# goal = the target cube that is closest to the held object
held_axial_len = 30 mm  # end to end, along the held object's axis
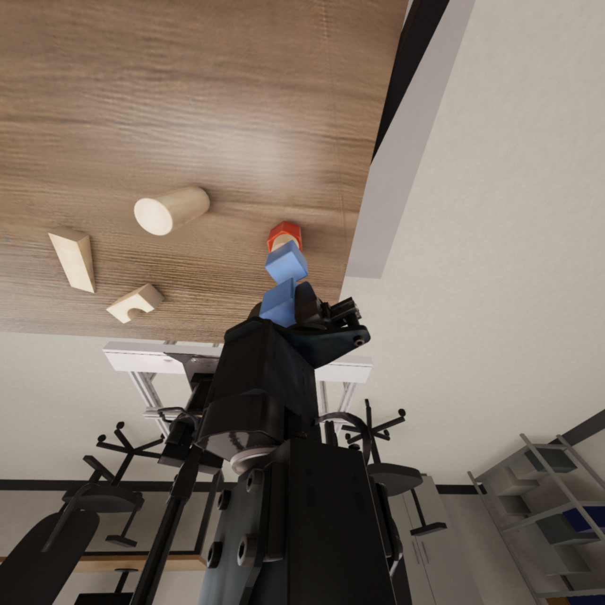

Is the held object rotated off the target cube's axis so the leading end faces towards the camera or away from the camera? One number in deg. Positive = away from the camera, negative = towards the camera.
-1
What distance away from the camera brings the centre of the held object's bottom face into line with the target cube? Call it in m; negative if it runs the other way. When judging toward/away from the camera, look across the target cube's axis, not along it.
-0.0124
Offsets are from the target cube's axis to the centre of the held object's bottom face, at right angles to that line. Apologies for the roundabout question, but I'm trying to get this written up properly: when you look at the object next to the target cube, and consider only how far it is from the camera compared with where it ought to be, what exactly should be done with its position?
Move it closer to the camera
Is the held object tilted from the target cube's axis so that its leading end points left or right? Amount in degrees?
0°
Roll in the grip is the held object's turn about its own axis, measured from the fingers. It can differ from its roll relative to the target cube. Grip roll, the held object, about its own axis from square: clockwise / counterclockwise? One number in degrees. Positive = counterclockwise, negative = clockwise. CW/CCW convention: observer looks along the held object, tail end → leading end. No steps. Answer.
0
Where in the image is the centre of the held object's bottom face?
(287,297)
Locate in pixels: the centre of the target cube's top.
(286,271)
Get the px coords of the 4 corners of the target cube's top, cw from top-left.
(263,266), (292,250), (308,275), (281,290)
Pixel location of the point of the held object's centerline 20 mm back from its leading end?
(286,312)
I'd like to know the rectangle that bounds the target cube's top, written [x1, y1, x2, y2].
[263, 250, 308, 290]
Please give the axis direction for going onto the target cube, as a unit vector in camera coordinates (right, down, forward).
[-0.02, -0.57, 0.82]
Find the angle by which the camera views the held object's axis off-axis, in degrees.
35
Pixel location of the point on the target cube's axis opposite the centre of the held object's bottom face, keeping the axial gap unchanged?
(285,284)
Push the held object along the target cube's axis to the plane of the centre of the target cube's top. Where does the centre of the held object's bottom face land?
(288,283)
